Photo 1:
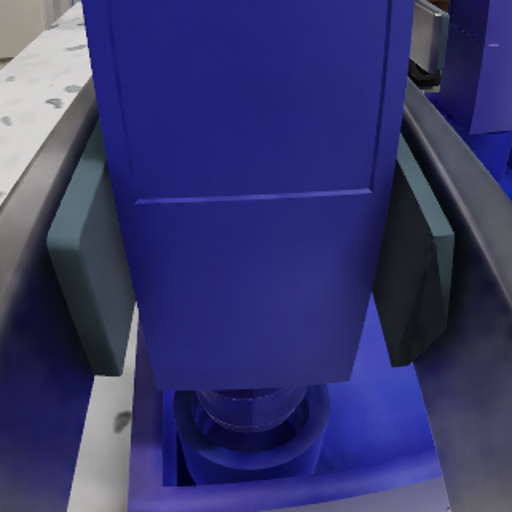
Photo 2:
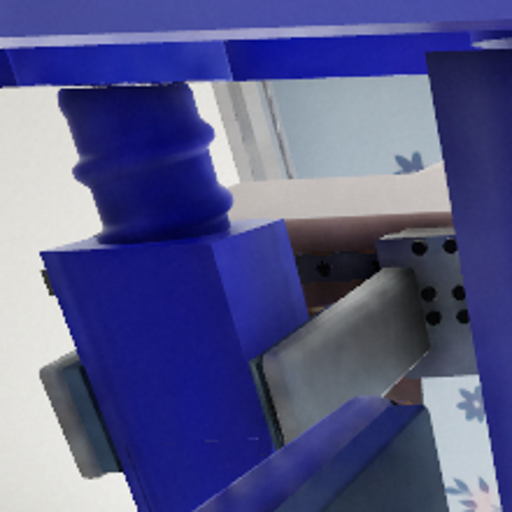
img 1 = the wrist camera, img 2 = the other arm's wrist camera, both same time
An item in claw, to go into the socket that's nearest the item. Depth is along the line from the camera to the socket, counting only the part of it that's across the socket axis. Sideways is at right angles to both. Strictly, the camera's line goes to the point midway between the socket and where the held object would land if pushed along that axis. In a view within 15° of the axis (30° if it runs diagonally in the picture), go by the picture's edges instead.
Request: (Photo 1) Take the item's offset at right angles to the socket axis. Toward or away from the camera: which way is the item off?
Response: Away from the camera
